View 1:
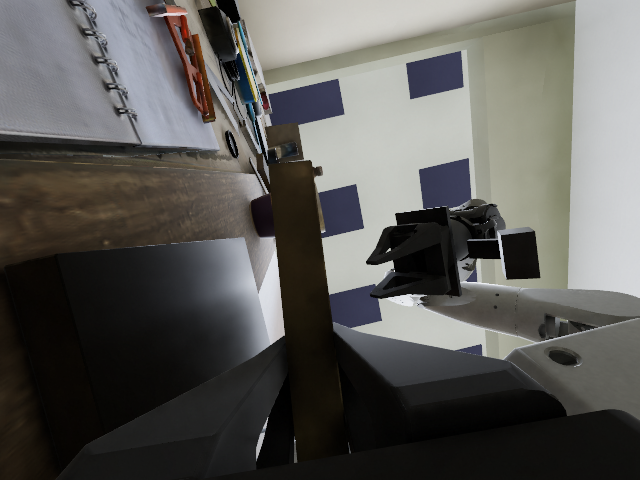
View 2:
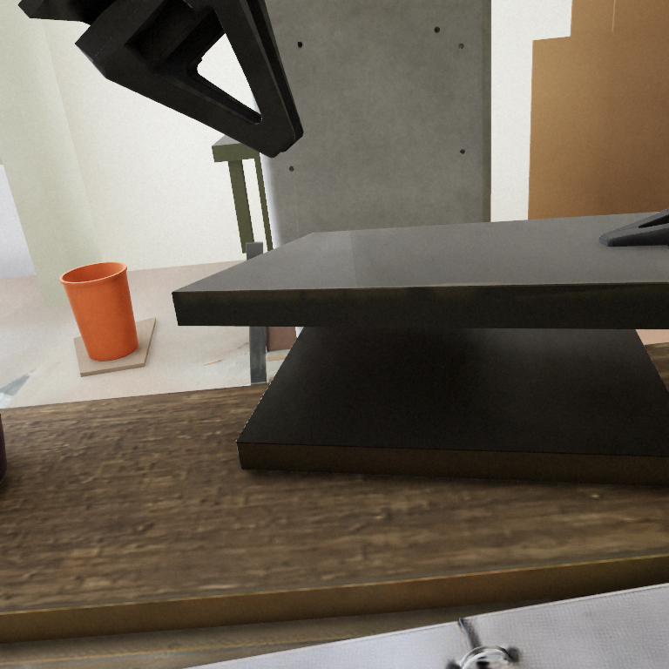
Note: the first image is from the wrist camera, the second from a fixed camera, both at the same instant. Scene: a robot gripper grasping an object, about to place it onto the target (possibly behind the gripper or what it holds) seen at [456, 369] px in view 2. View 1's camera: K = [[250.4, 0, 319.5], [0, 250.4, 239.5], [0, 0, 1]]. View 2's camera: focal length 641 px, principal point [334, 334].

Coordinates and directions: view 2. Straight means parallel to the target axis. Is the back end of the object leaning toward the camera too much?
No
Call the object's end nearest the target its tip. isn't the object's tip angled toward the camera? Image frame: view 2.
yes
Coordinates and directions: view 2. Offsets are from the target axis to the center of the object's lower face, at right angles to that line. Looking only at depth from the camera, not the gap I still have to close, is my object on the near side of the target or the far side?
It's on the far side.
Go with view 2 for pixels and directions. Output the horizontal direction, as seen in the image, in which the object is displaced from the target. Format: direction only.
left
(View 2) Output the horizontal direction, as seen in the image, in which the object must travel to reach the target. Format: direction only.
right
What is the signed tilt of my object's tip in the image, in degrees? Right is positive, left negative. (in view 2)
2.4°
